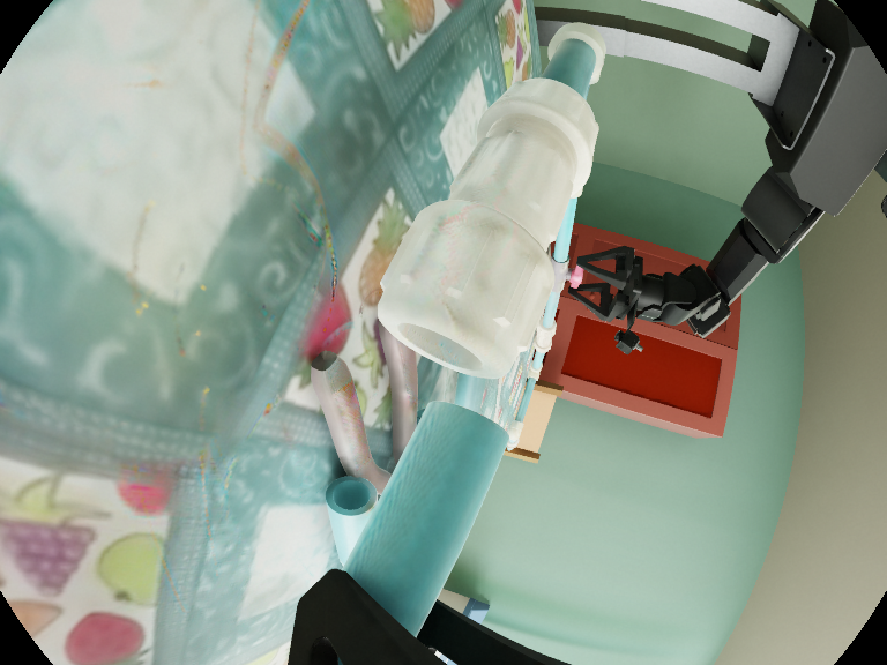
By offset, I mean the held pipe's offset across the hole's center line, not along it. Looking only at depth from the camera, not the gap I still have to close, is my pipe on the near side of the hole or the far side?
It's on the far side.

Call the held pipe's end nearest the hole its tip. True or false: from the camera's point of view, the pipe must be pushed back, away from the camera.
False

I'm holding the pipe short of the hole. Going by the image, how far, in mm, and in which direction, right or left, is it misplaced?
13.6 mm, right

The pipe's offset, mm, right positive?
13.6 mm

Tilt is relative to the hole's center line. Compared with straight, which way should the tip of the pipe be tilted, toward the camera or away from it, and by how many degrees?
Toward the camera, 10°

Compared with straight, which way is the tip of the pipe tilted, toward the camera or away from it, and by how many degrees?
Away from the camera, 10°

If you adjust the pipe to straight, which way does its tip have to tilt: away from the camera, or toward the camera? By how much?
Toward the camera, 10 degrees
